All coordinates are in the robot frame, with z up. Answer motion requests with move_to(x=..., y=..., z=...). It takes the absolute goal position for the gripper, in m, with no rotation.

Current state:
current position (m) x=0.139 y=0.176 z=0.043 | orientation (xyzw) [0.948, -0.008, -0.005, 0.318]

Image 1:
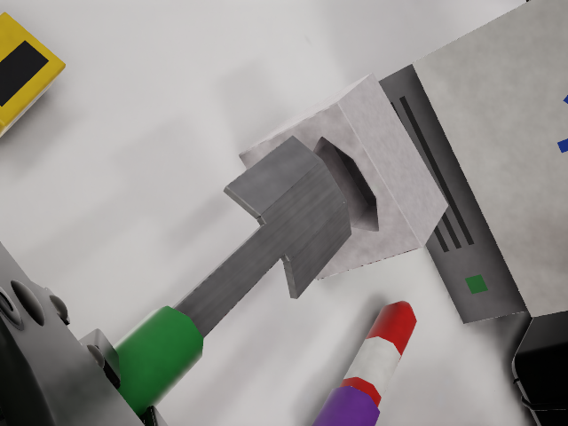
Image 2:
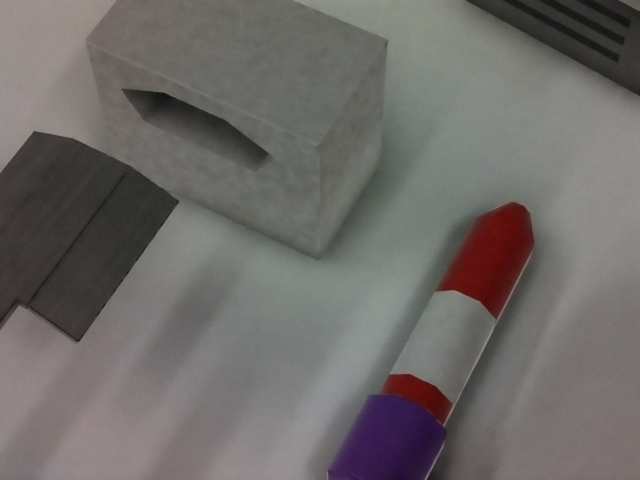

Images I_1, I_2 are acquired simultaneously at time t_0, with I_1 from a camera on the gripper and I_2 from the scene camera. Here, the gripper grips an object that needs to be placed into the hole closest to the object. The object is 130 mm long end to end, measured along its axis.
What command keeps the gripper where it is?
move_to(x=0.139, y=0.176, z=0.043)
